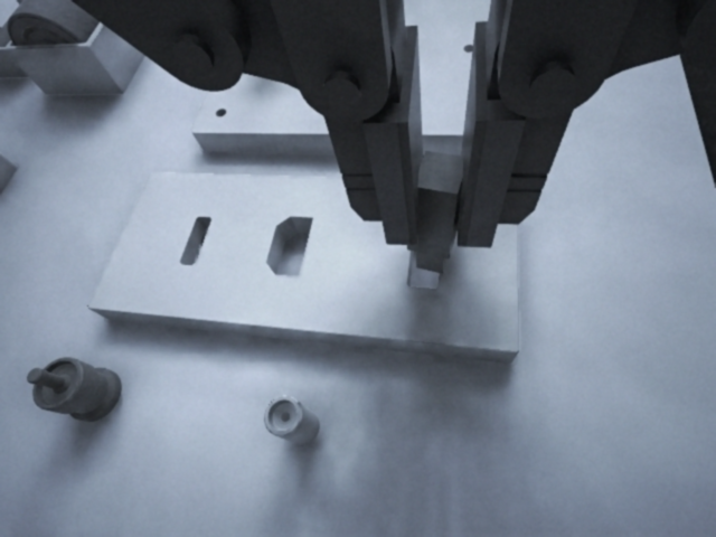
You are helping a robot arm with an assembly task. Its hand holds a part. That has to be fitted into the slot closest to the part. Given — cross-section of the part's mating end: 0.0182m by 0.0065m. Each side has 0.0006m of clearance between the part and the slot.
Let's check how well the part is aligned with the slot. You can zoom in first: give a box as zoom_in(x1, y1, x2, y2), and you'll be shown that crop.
zoom_in(330, 140, 530, 340)
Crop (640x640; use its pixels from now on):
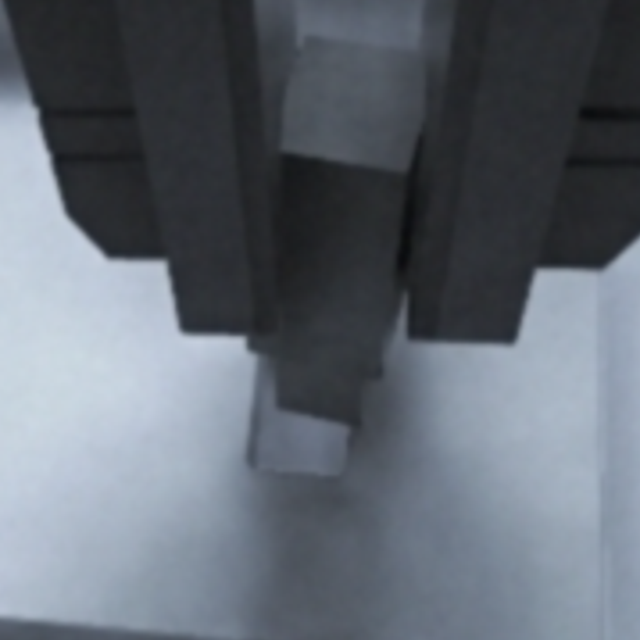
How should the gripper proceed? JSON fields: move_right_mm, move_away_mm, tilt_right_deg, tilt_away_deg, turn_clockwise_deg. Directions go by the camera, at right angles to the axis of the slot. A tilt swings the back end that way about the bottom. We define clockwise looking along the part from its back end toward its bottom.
{"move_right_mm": -3.3, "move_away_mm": -1.6, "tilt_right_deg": 0, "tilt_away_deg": -1, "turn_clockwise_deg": -10}
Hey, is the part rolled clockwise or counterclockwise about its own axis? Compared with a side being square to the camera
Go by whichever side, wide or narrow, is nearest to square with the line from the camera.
Clockwise
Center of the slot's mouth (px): [305, 361]
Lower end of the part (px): [348, 319]
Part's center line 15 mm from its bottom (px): [351, 203]
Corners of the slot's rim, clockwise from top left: [268, 258], [361, 262], [344, 474], [245, 466]
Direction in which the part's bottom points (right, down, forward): [0.15, 0.47, 0.87]
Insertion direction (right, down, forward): [0.14, 0.47, 0.87]
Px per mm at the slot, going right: 12.5
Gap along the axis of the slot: 4 mm
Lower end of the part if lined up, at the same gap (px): [304, 336]
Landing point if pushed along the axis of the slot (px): [347, 344]
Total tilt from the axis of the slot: 1 degree
